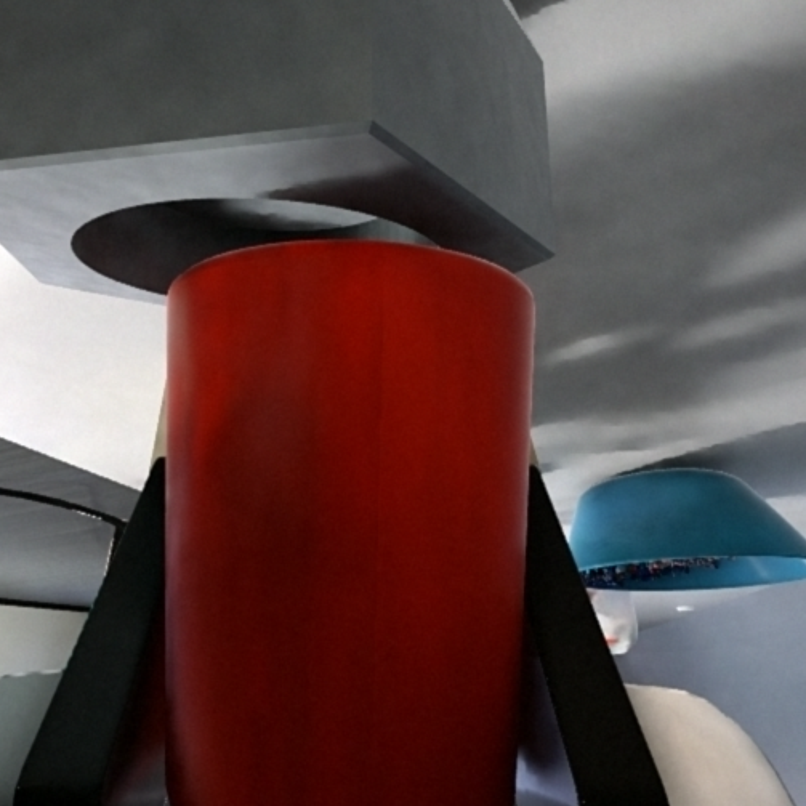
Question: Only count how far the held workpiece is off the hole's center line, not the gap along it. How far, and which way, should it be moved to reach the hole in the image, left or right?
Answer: 11.8 mm left

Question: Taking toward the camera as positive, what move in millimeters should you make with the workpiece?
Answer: -7.3 mm

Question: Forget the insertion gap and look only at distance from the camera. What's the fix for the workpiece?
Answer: Move it away from the camera.

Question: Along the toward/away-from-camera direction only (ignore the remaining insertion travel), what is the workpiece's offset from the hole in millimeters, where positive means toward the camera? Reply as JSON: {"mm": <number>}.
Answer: {"mm": 7.3}

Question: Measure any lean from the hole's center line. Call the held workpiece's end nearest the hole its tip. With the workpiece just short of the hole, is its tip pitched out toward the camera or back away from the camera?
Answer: Back away from the camera

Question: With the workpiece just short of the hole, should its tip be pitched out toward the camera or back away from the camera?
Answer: Out toward the camera
